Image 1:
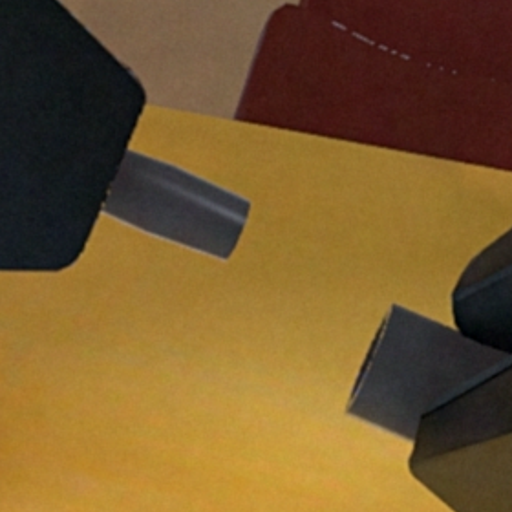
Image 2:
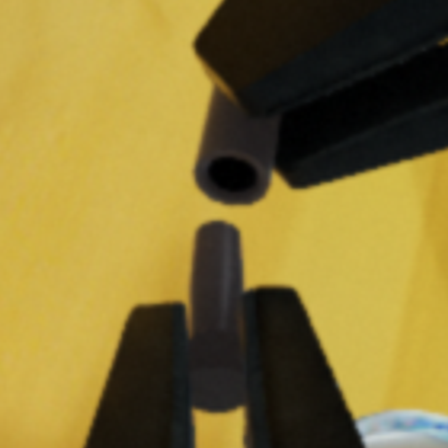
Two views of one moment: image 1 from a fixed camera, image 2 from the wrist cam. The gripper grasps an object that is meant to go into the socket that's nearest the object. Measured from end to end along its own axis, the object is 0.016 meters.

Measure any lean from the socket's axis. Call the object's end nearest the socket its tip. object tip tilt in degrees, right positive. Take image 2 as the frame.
-9
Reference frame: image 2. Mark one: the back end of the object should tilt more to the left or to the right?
left
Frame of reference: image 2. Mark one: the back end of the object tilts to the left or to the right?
right
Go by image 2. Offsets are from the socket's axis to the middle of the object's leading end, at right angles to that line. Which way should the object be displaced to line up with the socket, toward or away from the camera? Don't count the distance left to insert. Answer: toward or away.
away
